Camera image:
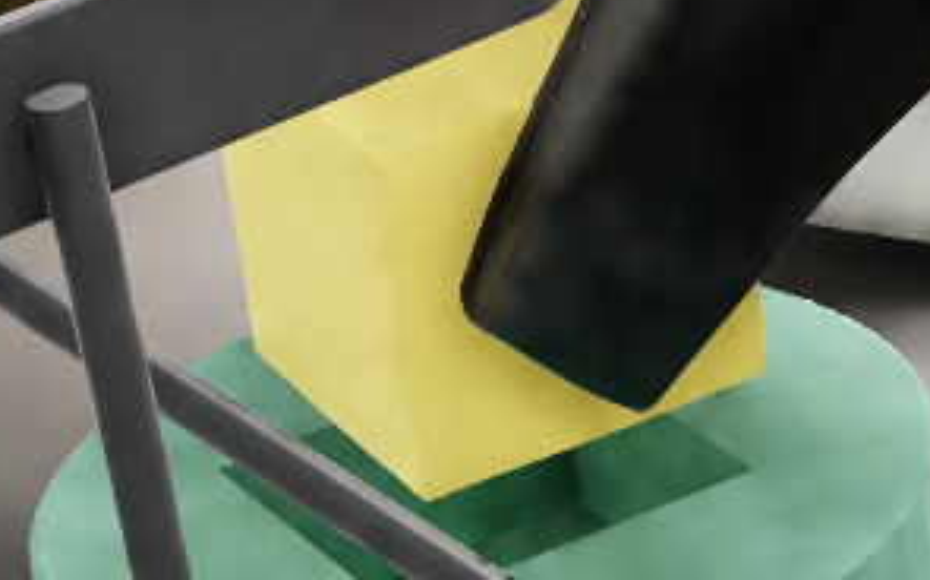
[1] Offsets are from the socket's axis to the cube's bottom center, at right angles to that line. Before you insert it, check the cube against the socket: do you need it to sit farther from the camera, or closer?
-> Closer
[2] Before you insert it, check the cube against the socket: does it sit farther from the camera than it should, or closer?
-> Farther
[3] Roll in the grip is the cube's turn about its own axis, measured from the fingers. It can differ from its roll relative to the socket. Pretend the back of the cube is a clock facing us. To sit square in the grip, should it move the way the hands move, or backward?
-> It should move backward, 4°.
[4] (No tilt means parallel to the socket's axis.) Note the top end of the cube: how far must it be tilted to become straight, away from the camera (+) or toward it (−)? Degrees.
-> 3°
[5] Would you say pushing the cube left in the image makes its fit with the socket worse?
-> No
